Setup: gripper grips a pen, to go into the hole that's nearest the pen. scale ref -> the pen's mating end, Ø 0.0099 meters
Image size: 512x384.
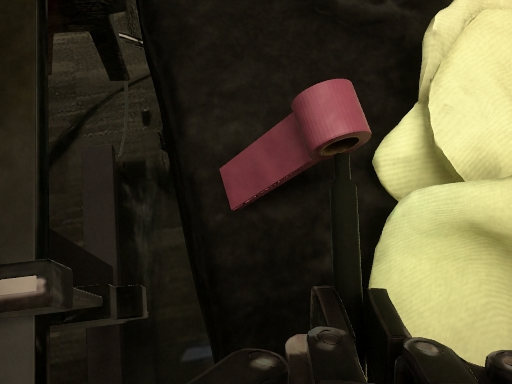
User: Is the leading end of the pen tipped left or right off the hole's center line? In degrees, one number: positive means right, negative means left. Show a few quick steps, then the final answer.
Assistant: Leading end at (341, 155)
50 mm back along its center line: (347, 286)
If it were straight, that would be at (388, 281)
The difference has a component of 39.1 px left
At about 2.86 px/mm, that's 39.1 / 2.86 = 13.7 mm
Its rear end leans asin(13.7 / 50) = 16° that way, so its leading end points right
Answer: +16

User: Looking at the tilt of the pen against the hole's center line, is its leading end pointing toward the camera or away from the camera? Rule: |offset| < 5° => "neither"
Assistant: Away

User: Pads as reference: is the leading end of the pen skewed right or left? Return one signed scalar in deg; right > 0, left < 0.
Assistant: +1
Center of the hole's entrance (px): (340, 146)
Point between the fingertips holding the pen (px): (345, 317)
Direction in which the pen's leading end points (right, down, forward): [0.02, -0.94, 0.34]
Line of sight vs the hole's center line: 73°
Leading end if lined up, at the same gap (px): (342, 152)
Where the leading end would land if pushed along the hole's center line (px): (339, 149)
